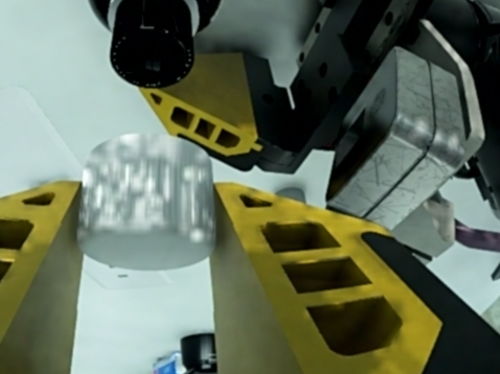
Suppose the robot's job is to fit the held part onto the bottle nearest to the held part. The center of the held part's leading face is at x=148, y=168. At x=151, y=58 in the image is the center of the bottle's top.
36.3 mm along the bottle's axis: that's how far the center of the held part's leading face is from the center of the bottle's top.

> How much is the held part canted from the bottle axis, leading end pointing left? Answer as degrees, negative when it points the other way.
1

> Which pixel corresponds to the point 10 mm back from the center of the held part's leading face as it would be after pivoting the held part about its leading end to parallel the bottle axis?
x=146, y=207

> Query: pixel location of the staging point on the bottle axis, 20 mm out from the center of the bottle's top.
x=149, y=112

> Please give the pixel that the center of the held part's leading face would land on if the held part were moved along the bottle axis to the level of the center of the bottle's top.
x=153, y=59

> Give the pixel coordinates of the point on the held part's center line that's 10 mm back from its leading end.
x=147, y=209

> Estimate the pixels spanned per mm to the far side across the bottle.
2.8

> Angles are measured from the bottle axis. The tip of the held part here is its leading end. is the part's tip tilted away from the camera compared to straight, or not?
no
